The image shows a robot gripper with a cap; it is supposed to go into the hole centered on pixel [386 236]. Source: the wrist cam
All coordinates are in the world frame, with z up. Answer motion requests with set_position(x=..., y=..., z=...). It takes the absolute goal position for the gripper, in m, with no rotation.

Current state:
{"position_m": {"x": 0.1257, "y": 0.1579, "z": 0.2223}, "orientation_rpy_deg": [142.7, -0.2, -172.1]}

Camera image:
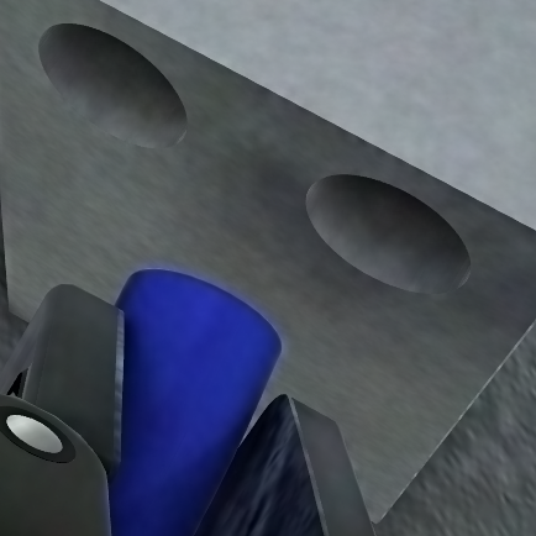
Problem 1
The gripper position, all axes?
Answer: {"x": 0.1257, "y": 0.1579, "z": 0.2223}
